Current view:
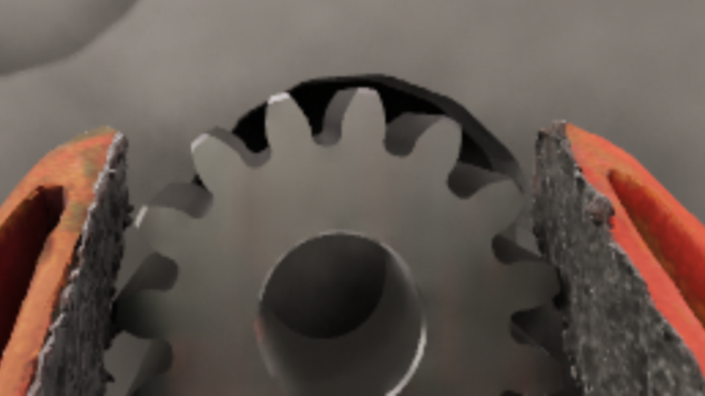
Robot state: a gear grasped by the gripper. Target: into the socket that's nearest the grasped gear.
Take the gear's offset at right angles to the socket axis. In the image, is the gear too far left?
Yes
